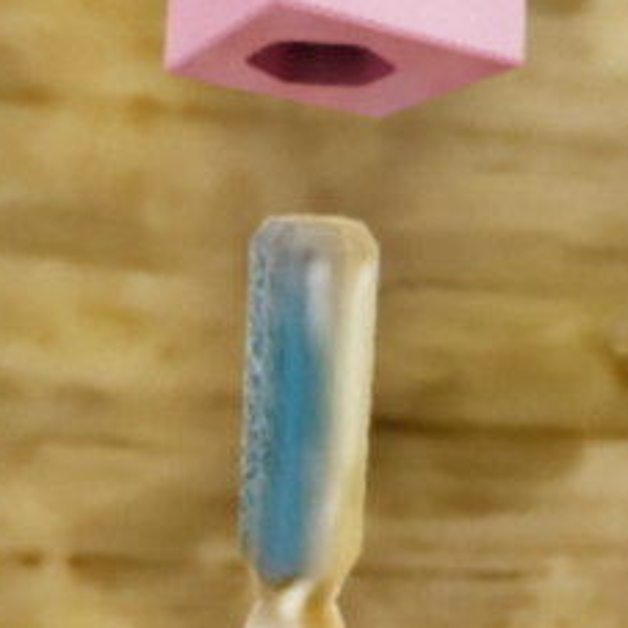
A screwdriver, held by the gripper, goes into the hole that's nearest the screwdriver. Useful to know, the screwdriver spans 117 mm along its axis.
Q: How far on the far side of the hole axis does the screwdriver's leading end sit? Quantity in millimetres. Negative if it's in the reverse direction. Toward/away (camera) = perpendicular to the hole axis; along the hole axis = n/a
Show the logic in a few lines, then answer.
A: Leading end at (316, 215), hole at (321, 65)
Gap along the axis ≈ 15.1 mm
Pushed straight in, it lands at (323, 77)
Its miss has a component of 11.6 px farther from the camera
Scale that way ≈ 2.84 px/mm
Offset = 11.6 / 2.84 = 4.1 mm
=> 4.1
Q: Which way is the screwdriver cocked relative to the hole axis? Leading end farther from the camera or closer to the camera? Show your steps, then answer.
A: If it were straight, the screwdriver would be seen about 81° from end-on
It's seen about 96° from end-on
Its back end leans 96 - 81 = 15° farther from the camera, so its leading end points closer to the camera
=> Closer
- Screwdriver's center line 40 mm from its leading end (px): (298, 567)
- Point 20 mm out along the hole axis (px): (310, 256)
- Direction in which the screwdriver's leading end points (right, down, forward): [0.06, -0.98, -0.18]
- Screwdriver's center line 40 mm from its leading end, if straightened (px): (295, 597)
